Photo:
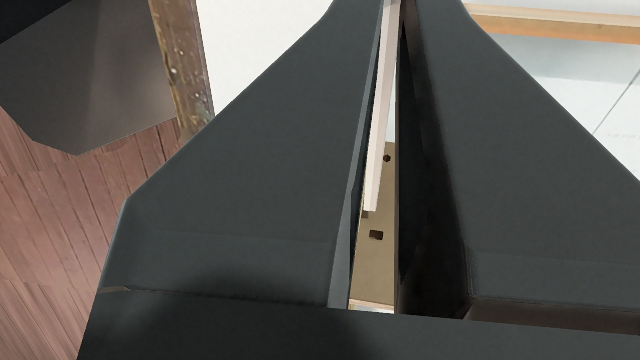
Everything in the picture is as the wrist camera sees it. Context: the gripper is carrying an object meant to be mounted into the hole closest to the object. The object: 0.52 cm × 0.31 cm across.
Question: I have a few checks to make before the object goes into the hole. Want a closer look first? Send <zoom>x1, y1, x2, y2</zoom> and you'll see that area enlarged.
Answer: <zoom>320, 180, 420, 280</zoom>
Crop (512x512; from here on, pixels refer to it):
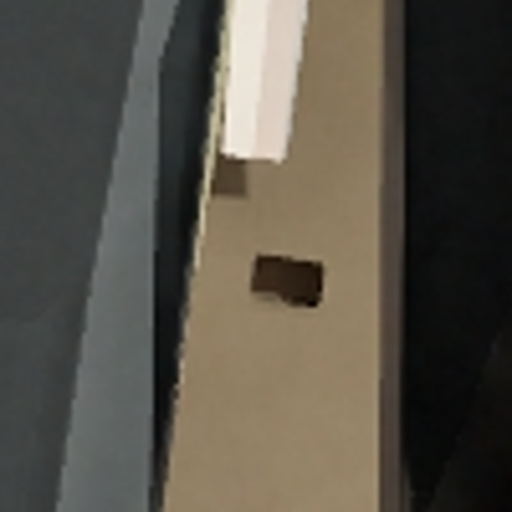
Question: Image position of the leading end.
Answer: x=255, y=141
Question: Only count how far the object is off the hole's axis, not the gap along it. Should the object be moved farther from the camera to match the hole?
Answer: No
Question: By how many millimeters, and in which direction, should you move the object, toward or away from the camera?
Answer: 7.4 mm toward the camera
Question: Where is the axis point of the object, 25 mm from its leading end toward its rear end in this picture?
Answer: x=268, y=20
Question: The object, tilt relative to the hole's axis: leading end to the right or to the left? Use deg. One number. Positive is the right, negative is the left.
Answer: +1
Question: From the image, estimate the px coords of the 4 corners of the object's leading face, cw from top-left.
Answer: x=228, y=119, x=290, y=130, x=283, y=164, x=221, y=153
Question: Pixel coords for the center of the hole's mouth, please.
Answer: x=287, y=281
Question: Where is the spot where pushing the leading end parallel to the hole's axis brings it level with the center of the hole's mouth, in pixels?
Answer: x=249, y=192
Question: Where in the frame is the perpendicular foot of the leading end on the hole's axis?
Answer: x=296, y=235
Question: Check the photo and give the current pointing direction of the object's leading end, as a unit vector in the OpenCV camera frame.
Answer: [0.05, 0.41, 0.91]
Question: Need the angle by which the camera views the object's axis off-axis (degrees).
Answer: 21°
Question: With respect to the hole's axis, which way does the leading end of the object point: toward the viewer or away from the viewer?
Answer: toward
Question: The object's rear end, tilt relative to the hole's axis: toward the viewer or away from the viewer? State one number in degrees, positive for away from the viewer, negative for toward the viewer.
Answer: +3
